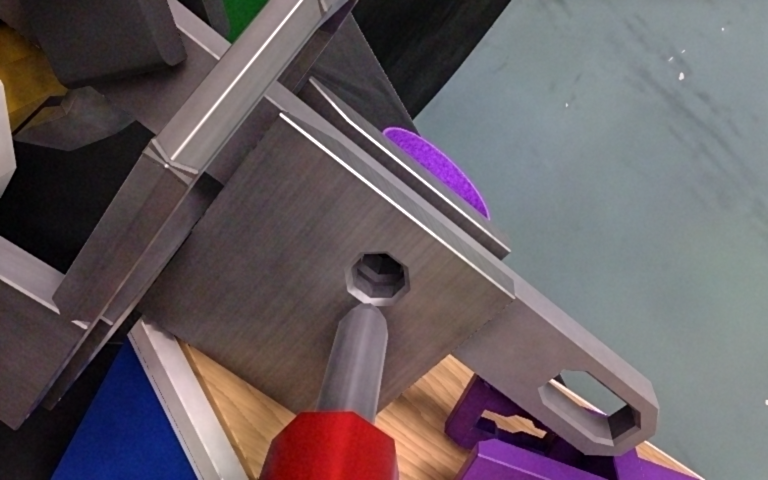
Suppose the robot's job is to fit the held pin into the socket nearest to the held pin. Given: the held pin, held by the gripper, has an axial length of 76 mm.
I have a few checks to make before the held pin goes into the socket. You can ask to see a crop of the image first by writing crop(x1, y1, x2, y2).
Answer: crop(280, 190, 500, 410)
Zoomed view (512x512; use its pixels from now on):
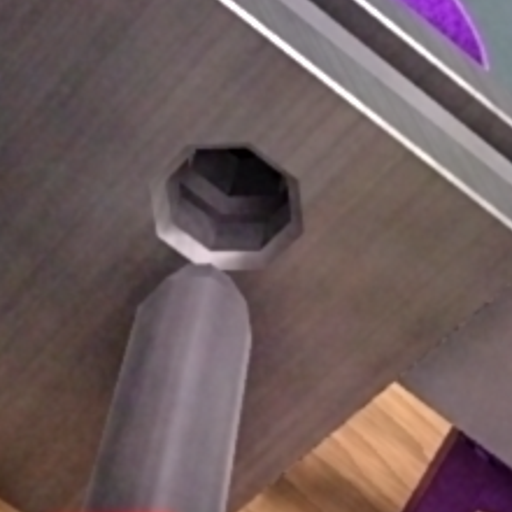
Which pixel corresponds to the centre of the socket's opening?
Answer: (227, 207)
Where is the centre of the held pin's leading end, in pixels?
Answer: (203, 284)
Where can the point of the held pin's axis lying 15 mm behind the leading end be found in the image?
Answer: (176, 411)
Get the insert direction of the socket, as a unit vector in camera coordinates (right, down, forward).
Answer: [0.13, -0.49, 0.86]
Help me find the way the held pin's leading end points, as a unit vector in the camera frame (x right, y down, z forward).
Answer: [0.10, -0.46, 0.88]
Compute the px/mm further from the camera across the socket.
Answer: 11.1
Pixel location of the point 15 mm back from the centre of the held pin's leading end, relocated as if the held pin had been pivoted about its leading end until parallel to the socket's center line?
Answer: (168, 416)
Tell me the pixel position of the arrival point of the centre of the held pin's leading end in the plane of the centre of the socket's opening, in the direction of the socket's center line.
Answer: (205, 275)
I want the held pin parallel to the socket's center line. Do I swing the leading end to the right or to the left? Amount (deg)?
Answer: 2 degrees right
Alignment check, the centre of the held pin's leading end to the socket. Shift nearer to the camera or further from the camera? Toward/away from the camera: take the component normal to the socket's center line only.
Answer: Nearer
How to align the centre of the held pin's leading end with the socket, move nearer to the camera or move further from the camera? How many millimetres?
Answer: 6.5 mm nearer
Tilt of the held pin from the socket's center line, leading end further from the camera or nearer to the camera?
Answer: Further
